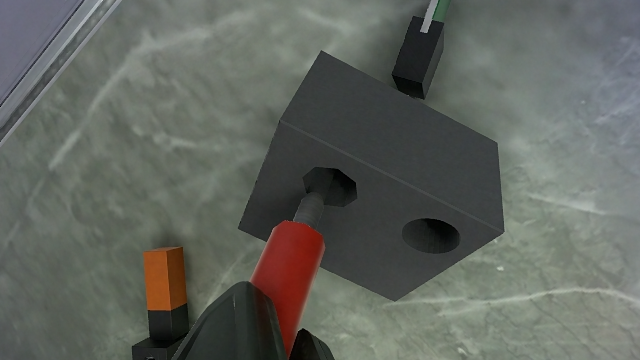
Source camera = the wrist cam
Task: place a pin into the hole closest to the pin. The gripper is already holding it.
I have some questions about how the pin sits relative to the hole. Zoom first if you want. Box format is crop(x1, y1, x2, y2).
crop(210, 100, 420, 310)
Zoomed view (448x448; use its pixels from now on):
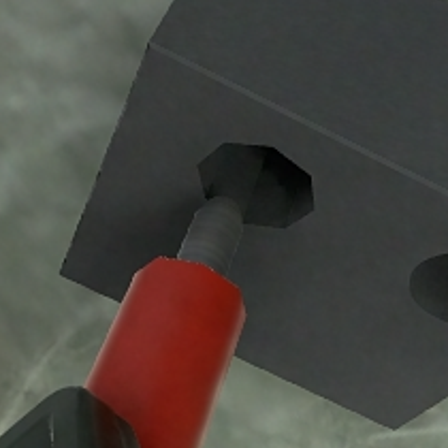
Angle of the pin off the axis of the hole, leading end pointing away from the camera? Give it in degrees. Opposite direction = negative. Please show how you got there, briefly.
If it were straight, the pin would be seen about 51° from end-on
It's seen about 52° from end-on
Its rear end leans 52 - 51 = 1° further from the camera, so its leading end points nearer to the camera
Final answer: -1
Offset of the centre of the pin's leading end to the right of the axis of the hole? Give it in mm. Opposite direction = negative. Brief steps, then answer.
Leading end at (226, 204), hole at (255, 187)
Gap along the axis ≈ 2.0 mm
Pushed straight in, it lands at (230, 192)
Its miss has a component of 21.6 px to the left
Scale that way ≈ 8.25 px/mm
Offset = 21.6 / 8.25 = 2.6 mm
Final answer: -2.6
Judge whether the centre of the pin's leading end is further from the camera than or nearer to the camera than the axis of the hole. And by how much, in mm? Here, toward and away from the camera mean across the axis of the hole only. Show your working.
Leading end at (226, 204), hole at (255, 187)
Gap along the axis ≈ 2.0 mm
Pushed straight in, it lands at (230, 192)
Its miss has a component of 13.9 px further from the camera
Scale that way ≈ 5.36 px/mm
Offset = 13.9 / 5.36 = 2.6 mm
Final answer: further, 2.6 mm
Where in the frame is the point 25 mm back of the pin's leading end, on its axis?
(153, 389)
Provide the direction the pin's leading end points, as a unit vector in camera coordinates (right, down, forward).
[0.28, -0.71, 0.65]
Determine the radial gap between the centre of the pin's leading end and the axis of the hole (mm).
3.7 mm
